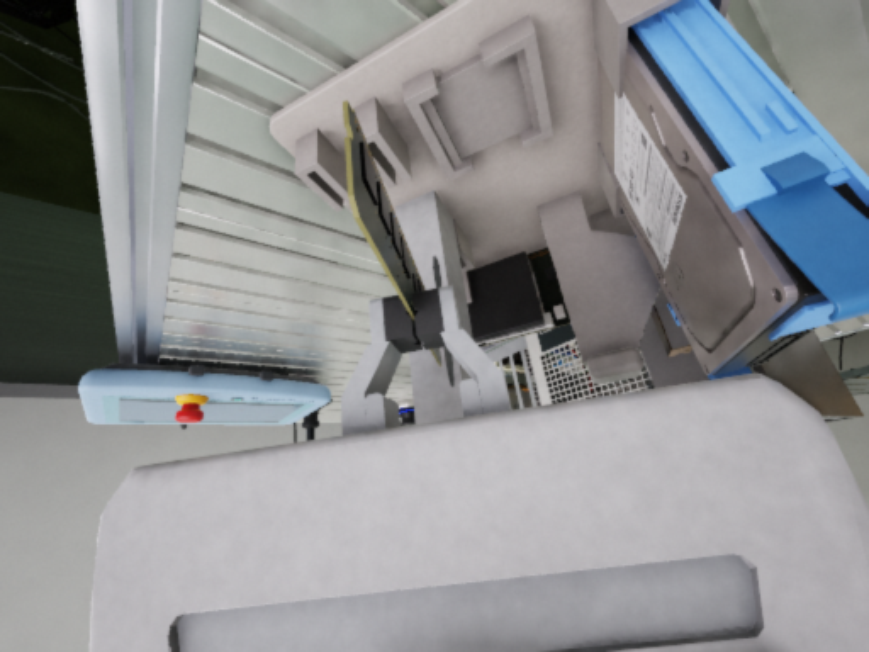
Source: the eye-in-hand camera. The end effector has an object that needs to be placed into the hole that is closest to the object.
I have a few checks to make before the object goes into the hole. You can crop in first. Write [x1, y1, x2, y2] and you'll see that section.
[260, 180, 490, 410]
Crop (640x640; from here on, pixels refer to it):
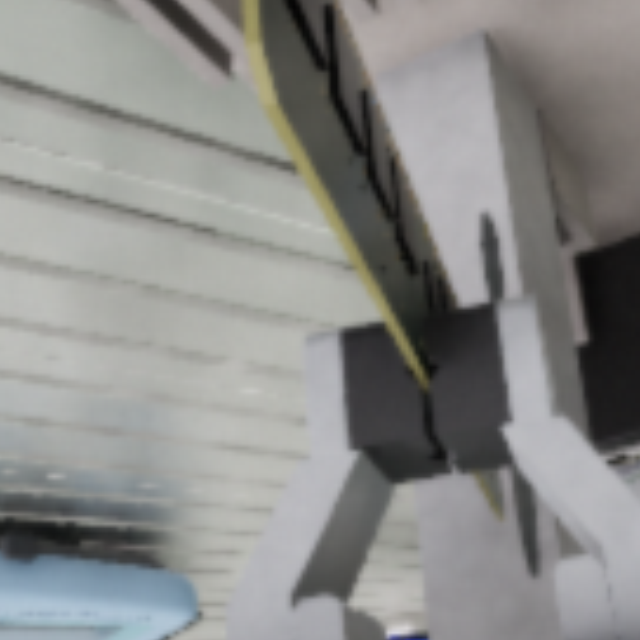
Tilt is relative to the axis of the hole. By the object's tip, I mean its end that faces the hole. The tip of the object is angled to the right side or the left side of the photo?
It is angled to the left side.
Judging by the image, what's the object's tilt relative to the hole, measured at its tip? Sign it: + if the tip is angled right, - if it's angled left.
-16°
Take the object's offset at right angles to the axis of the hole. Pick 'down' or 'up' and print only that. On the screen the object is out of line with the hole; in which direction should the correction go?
down
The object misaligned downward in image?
No
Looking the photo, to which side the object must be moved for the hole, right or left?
Right
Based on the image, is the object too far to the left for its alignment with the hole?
Yes
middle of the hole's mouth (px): (524,496)
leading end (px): (493,447)
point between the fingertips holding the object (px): (427,322)
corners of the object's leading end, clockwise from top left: (481,383), (487,382), (506,515), (500,516)
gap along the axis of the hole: 7.5 mm
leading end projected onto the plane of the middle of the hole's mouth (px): (508,458)
